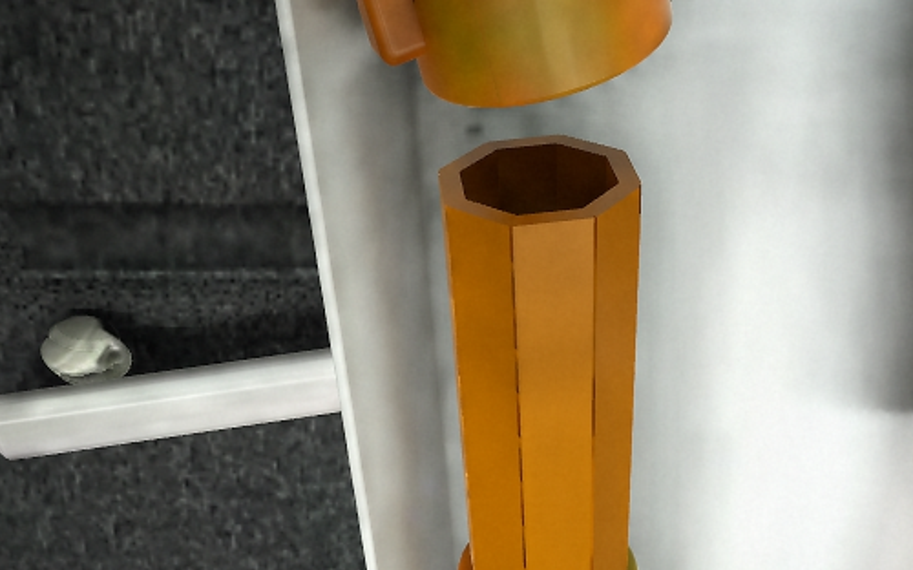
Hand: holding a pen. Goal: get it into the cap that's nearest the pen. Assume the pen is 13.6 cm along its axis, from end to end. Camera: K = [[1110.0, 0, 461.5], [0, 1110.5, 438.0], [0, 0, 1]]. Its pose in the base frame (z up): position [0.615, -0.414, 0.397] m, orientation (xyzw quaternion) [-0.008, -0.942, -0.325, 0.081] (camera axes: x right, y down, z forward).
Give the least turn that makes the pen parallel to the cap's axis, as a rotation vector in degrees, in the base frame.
[0, 0, 11]

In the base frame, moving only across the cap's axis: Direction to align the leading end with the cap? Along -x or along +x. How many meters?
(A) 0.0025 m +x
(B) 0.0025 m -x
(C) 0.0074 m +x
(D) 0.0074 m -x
B

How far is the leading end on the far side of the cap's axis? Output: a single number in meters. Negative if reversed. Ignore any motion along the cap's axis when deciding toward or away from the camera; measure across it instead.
-0.0030

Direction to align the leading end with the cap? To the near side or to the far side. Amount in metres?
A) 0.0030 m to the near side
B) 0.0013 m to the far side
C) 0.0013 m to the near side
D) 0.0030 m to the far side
D

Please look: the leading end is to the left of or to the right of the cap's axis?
left

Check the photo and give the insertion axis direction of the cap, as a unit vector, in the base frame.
[0.29, -0.96, 0.00]

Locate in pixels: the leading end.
(537, 177)

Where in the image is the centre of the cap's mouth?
(545, 47)

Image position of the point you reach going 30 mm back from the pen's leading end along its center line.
(545, 511)

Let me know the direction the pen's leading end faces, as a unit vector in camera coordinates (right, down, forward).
[-0.06, -0.78, -0.62]

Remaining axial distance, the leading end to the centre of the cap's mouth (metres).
0.0072 m

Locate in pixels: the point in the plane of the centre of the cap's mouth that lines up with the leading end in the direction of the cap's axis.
(514, 75)

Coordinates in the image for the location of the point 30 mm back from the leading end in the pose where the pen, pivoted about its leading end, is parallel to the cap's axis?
(611, 495)
